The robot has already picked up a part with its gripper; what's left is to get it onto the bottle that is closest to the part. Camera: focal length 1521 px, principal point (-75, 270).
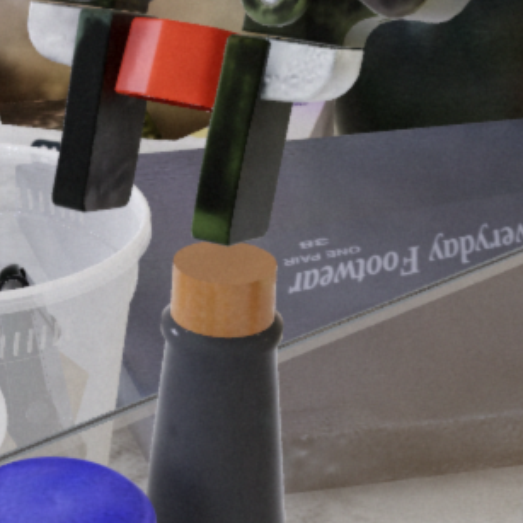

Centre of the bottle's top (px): (224, 261)
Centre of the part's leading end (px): (179, 104)
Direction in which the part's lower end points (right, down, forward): [-0.19, 0.98, 0.10]
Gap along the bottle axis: 35 mm
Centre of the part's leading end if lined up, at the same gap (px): (233, 94)
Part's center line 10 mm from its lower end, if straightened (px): (181, 52)
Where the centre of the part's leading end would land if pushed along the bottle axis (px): (173, 273)
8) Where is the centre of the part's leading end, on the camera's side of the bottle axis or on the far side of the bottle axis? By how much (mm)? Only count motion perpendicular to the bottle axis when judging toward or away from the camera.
Camera's side, 7 mm
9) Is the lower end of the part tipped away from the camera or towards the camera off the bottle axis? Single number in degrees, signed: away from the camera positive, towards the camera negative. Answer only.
-22
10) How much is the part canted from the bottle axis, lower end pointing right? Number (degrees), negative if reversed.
-9
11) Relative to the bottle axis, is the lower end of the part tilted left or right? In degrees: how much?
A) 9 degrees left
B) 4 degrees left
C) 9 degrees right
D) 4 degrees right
A
